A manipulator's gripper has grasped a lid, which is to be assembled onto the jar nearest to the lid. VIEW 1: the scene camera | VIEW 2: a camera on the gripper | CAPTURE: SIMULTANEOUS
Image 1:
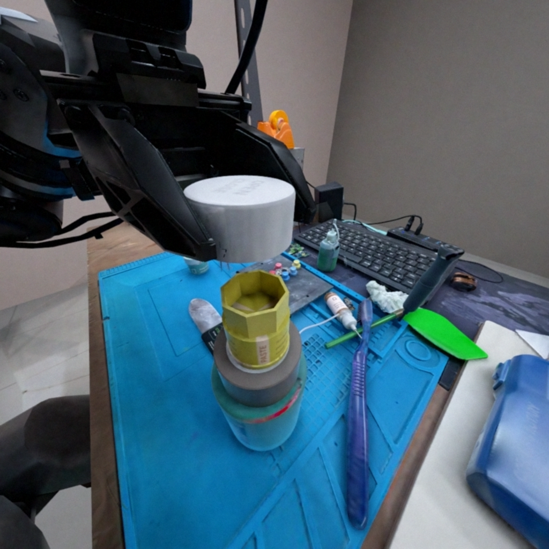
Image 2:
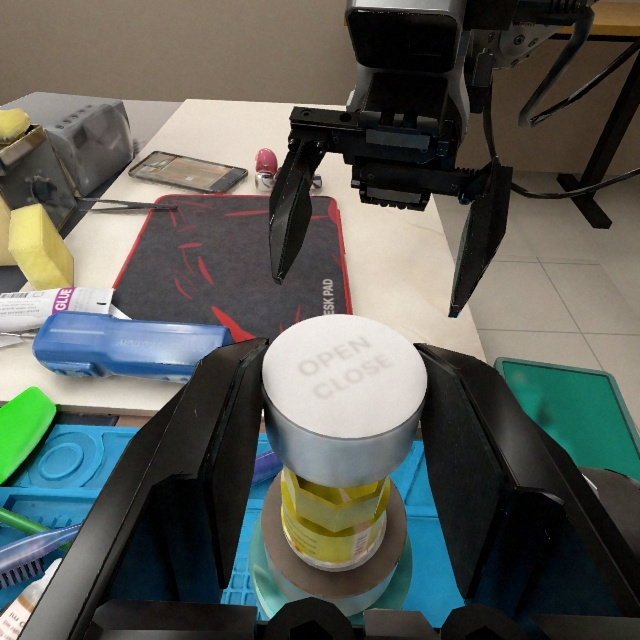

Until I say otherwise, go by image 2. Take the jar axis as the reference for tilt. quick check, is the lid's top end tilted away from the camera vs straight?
yes
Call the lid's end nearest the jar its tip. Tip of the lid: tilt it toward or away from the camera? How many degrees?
Away, 2°
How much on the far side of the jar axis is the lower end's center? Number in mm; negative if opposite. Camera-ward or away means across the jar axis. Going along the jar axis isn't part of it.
-4
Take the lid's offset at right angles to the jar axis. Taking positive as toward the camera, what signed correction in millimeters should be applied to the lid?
-4 mm
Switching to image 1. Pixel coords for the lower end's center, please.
(245, 236)
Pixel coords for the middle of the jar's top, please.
(254, 289)
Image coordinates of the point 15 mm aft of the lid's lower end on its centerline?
(241, 194)
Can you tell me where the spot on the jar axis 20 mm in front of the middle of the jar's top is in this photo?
(250, 249)
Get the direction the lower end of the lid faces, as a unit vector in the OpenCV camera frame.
[-0.02, 0.78, 0.63]
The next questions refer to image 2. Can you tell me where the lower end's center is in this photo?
(339, 417)
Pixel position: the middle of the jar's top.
(337, 455)
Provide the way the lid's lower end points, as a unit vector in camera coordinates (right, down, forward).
[-0.02, 0.75, 0.66]
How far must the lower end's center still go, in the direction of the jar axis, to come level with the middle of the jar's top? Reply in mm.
24 mm
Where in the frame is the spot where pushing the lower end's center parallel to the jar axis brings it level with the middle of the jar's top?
(335, 467)
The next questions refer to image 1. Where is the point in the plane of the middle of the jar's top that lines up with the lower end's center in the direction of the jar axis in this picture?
(250, 284)
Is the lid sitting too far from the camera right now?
Yes
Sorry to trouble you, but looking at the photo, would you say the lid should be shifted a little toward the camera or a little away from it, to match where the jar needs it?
toward
